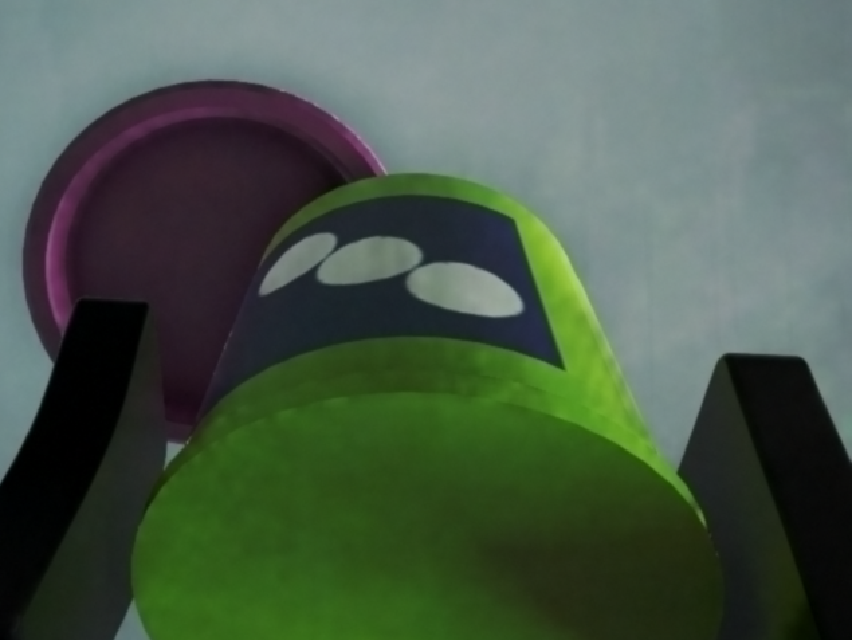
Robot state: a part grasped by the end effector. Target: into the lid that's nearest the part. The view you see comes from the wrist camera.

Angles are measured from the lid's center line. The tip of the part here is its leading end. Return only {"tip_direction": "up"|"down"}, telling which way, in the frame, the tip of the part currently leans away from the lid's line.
{"tip_direction": "up"}

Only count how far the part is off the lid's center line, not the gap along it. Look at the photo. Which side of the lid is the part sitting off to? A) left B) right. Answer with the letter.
B

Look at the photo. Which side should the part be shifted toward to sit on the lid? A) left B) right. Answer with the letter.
A

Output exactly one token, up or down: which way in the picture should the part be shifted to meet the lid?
up

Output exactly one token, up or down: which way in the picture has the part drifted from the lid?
down
